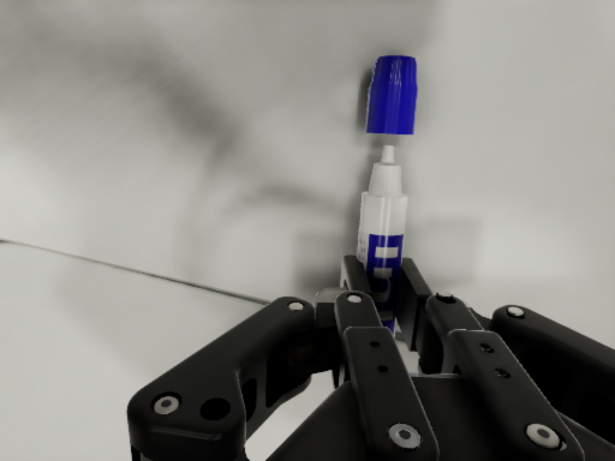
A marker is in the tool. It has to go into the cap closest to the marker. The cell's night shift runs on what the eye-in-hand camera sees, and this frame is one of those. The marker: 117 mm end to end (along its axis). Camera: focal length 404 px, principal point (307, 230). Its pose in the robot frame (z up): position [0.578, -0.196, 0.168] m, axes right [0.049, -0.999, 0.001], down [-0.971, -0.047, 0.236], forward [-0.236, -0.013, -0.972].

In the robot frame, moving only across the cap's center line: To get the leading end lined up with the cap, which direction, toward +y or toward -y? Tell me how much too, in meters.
0.000 m
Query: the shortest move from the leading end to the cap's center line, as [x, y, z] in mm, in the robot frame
[0.0, -0.2, -2.5]
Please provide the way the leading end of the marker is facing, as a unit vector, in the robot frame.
[1.00, 0.00, -0.01]
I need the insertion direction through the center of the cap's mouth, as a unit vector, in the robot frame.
[1.00, 0.00, 0.00]
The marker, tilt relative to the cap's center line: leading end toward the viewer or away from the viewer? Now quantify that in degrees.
away, 0.8°
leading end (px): (388, 145)
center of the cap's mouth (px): (389, 133)
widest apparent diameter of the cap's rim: 40 px
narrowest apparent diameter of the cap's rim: 0 px
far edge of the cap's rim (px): (389, 133)
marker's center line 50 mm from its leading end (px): (377, 271)
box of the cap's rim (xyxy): [369, 132, 409, 134]
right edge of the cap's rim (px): (409, 134)
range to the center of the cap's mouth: 16.1 cm
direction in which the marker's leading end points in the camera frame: [0.04, -0.97, -0.22]
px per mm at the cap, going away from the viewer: 0.0
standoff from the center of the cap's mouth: 0.004 m
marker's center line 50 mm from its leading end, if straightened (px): (376, 270)
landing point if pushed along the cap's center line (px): (390, 133)
